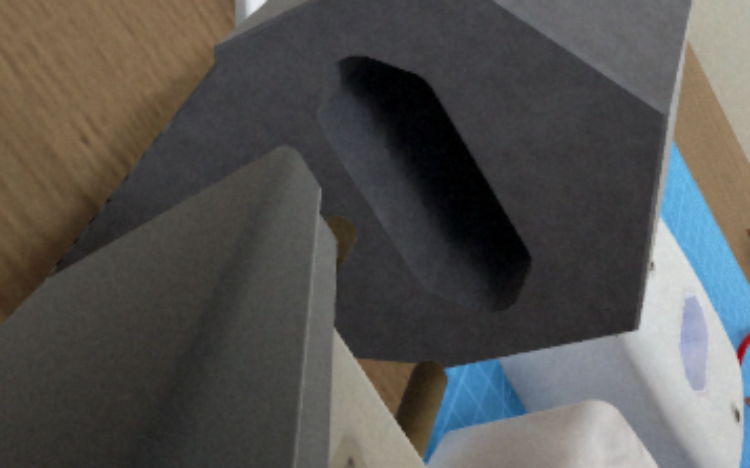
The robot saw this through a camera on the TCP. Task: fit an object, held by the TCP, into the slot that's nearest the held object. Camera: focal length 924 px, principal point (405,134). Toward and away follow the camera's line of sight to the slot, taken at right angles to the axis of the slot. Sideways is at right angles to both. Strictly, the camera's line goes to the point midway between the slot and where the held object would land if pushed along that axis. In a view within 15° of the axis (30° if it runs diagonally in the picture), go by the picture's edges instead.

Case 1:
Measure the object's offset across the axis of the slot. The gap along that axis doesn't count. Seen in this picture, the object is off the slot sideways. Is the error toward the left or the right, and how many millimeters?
Toward the right, 2.2 mm

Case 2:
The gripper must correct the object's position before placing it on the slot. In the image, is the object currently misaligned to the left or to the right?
To the right

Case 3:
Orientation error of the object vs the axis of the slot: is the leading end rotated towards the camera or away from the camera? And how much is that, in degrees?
away, 8 degrees

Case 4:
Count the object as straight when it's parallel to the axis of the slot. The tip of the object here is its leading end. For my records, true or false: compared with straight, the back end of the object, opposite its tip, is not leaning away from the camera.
True

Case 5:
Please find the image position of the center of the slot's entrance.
(424,191)

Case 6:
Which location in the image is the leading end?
(389,298)

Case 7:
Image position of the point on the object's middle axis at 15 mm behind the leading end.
(346,393)

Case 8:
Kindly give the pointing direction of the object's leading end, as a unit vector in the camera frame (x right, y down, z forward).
[0.25, -0.42, 0.87]

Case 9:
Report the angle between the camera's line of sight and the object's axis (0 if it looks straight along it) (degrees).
38 degrees

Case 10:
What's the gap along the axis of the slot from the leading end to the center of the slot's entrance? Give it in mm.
18.5 mm

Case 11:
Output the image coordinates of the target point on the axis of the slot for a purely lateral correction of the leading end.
(370,288)

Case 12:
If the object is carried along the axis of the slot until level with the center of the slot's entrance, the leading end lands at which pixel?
(440,200)

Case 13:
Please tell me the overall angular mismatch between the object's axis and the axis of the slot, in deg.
8 degrees
